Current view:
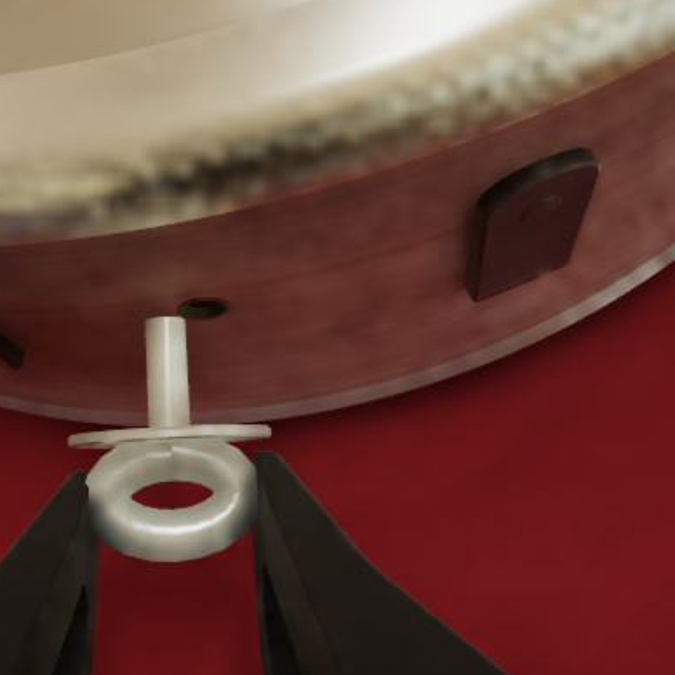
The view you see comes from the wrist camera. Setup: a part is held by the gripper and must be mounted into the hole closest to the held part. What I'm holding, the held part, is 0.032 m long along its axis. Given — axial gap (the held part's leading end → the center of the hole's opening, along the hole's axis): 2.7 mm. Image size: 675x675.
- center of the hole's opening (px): [204, 310]
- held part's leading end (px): [164, 320]
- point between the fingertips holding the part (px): [174, 495]
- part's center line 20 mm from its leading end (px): [171, 468]
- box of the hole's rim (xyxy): [182, 302, 225, 318]
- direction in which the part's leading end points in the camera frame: [-0.05, -0.96, 0.27]
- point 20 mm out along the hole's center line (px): [214, 447]
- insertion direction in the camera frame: [-0.06, -0.88, 0.46]
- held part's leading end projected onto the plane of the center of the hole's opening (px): [164, 302]
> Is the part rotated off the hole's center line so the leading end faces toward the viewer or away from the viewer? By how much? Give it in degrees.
12° toward
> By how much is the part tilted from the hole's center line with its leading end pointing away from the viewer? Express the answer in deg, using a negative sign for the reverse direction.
-12
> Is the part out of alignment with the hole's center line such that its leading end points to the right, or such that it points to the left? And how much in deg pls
1° right
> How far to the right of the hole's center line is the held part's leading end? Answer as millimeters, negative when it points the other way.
-6
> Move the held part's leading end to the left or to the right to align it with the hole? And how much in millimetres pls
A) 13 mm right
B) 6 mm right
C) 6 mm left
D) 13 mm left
B
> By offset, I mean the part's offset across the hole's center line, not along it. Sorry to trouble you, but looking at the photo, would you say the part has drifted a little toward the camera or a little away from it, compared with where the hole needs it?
toward
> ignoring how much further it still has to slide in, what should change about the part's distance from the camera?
make it farther
